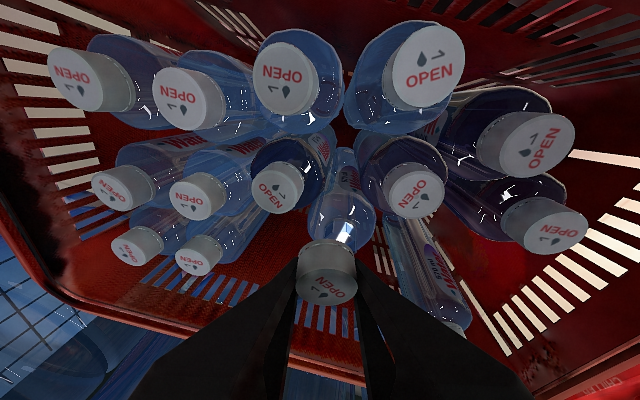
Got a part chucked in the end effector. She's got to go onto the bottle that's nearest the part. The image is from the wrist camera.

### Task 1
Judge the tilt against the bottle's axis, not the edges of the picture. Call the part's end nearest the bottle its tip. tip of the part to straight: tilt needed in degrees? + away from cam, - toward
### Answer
+6°
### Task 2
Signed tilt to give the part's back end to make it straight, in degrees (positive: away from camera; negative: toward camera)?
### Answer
-6°
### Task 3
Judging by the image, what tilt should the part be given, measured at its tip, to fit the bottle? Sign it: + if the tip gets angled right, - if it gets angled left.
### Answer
6°
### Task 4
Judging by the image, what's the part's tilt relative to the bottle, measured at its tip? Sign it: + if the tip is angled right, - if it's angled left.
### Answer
-6°
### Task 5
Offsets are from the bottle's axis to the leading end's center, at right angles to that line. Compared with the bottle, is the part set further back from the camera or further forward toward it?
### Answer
Further forward
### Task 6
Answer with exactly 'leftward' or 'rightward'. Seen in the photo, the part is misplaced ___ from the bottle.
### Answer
leftward
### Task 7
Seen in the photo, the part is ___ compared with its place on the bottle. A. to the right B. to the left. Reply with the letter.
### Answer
B
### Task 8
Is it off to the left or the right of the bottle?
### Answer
left
